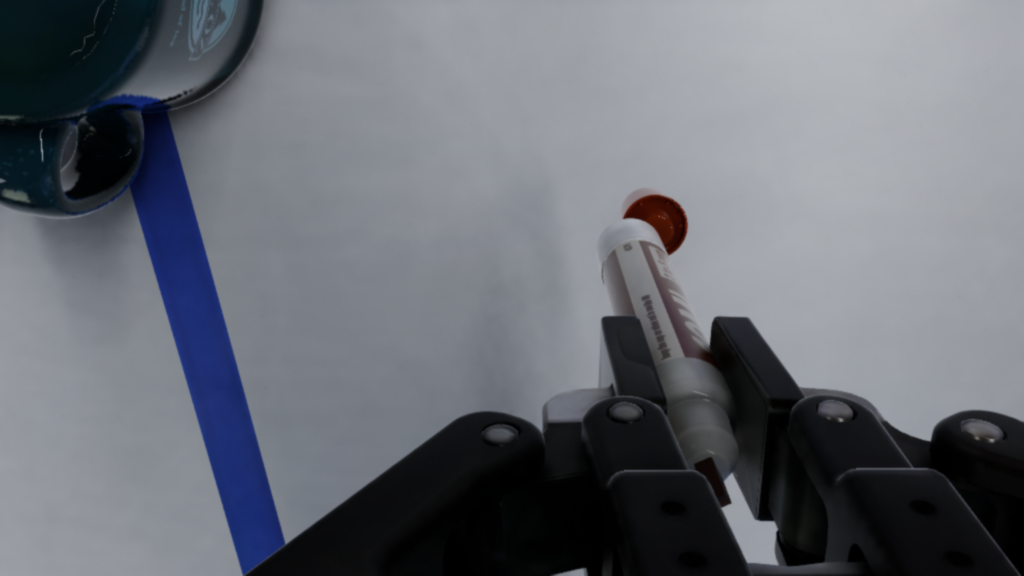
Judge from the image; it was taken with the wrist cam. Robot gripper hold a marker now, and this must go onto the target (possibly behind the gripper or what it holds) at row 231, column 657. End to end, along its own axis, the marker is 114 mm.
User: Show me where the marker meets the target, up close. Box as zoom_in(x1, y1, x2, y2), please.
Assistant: zoom_in(520, 160, 700, 340)
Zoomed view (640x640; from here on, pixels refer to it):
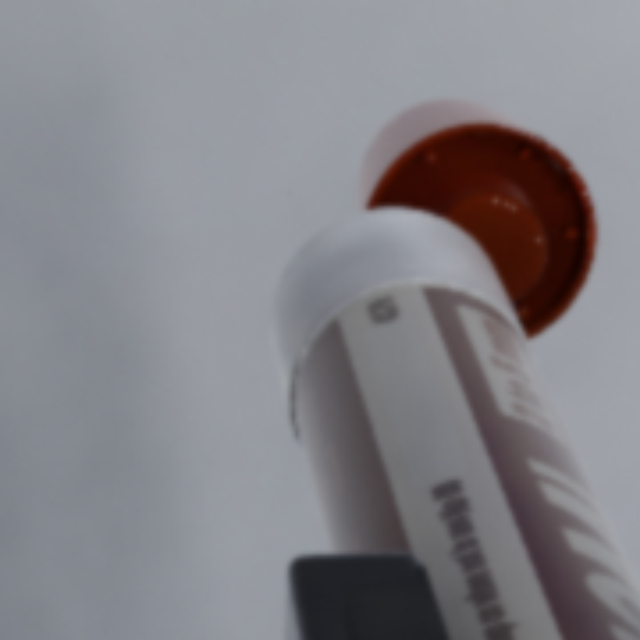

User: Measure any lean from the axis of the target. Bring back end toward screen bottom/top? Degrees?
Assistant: Toward screen top, 7°

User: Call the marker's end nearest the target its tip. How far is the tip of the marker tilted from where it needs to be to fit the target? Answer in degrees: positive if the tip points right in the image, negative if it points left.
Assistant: -2°

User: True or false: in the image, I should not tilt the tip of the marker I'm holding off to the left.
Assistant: True

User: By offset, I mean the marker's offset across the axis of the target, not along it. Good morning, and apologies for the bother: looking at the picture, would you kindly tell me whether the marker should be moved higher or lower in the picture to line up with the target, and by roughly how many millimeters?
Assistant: Higher, by 4.4 mm

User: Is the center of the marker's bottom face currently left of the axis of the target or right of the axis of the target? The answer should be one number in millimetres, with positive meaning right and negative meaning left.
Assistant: -7.8

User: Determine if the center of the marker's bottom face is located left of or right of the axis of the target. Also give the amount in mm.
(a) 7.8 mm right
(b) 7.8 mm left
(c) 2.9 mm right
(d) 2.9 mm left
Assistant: b

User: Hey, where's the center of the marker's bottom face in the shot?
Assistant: (386, 317)

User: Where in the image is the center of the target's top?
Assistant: (488, 254)

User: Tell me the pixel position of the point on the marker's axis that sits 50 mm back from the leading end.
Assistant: (486, 596)

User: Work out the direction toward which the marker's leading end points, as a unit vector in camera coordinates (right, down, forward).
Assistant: [0.00, -0.38, 0.92]

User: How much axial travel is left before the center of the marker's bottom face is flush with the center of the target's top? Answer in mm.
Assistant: Unclear from nearly end-on: about 0 to 14 mm. A side view would settle it.

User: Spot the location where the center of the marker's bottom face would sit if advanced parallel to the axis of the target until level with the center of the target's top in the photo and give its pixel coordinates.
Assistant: (383, 309)

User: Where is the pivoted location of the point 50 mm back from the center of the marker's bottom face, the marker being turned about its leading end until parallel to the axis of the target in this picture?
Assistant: (466, 504)
